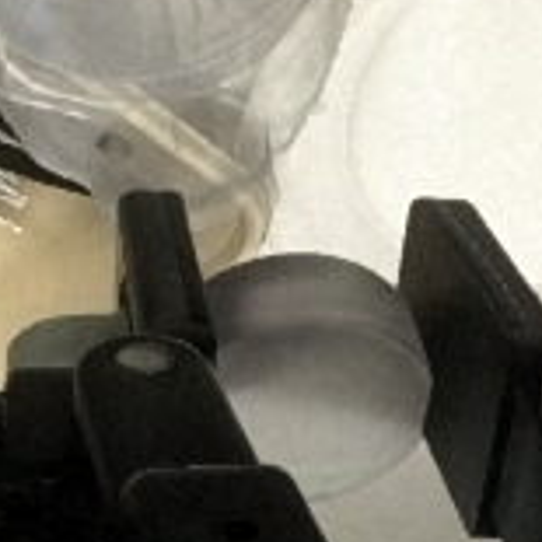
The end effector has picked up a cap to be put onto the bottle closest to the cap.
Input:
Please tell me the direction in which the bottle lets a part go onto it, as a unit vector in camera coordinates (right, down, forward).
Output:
[-0.01, -0.71, 0.70]
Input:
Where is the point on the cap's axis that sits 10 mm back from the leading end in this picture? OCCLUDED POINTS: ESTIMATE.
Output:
(297, 407)
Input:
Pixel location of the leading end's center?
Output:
(283, 345)
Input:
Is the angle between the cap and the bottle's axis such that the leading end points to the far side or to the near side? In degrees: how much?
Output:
far side, 6°
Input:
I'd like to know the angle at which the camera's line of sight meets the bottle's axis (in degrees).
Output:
45°
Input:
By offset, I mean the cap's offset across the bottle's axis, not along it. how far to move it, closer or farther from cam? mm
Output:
farther, 2 mm
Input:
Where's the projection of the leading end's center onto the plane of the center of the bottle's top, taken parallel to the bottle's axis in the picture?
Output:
(250, 188)
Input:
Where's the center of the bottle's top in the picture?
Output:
(185, 213)
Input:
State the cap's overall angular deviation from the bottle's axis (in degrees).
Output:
6°
